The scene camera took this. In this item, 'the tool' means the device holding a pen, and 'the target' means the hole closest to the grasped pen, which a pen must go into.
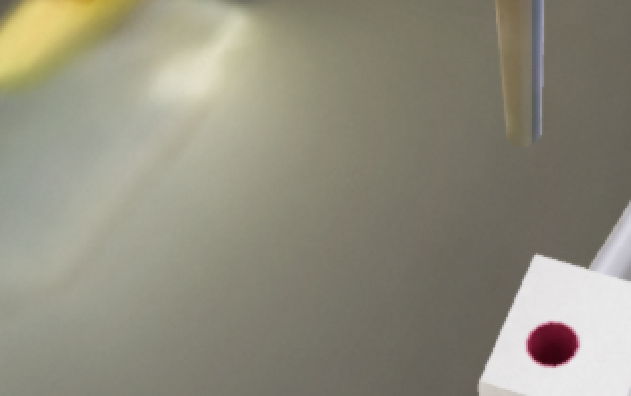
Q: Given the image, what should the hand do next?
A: Move the pen 2.7 mm right and 5.8 mm to the near side. Then slide it straight in.
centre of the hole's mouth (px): (552, 344)
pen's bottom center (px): (524, 137)
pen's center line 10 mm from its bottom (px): (522, 81)
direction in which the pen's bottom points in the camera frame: [0.01, 0.58, 0.81]
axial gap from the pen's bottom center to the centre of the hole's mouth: 33.6 mm
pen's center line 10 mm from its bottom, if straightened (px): (522, 82)
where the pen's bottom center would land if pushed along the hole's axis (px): (529, 304)
